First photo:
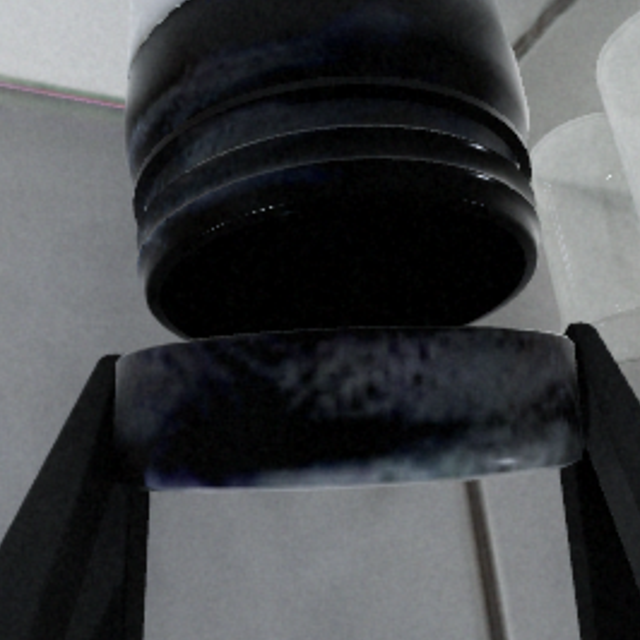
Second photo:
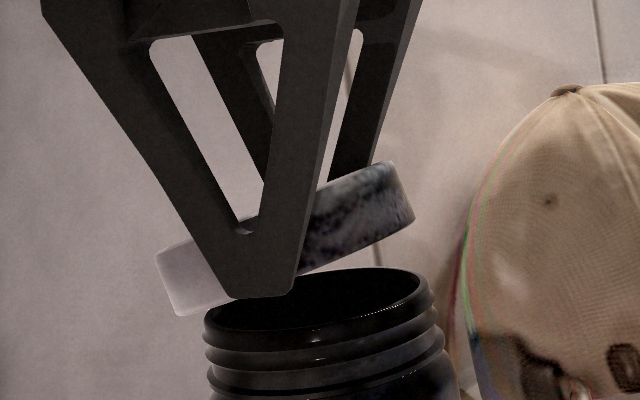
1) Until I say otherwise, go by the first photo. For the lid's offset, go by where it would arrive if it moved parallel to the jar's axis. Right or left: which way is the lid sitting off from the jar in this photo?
left
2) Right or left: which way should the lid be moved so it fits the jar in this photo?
right
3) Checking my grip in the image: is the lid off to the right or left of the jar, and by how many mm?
Left, 0.7 mm
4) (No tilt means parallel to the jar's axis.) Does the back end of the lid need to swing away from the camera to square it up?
No
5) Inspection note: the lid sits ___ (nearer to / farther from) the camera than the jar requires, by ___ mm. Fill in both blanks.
Farther from, 3.7 mm
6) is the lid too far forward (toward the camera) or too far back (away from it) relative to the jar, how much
too far back, 3.7 mm
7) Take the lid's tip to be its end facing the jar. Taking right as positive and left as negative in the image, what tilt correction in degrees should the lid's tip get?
-4°
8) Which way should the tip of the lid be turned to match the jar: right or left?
Left
